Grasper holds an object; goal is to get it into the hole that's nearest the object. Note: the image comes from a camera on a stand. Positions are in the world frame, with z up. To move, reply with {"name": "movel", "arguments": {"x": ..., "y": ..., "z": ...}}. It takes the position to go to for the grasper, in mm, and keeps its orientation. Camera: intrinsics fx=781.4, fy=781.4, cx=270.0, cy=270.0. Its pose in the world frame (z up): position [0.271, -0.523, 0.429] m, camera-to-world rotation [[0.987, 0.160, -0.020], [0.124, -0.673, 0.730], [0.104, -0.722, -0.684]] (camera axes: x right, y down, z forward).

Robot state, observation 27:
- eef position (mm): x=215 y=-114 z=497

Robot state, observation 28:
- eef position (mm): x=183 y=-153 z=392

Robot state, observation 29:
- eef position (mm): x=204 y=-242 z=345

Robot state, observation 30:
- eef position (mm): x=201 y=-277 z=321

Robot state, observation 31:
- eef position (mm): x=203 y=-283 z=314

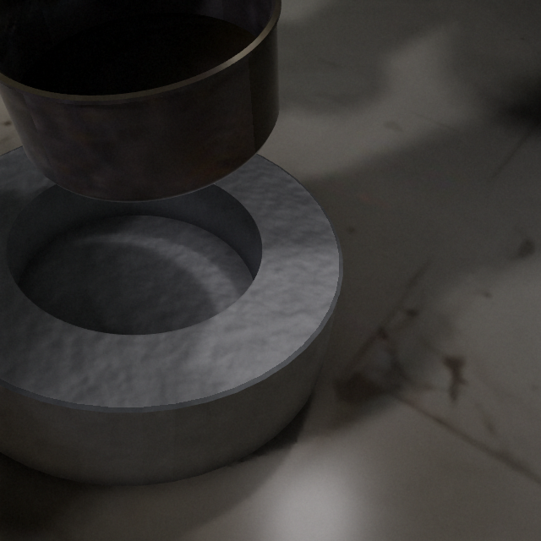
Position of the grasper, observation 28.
x=183 y=-153 z=392
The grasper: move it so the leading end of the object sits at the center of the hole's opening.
{"name": "movel", "arguments": {"x": 202, "y": -301, "z": 279}}
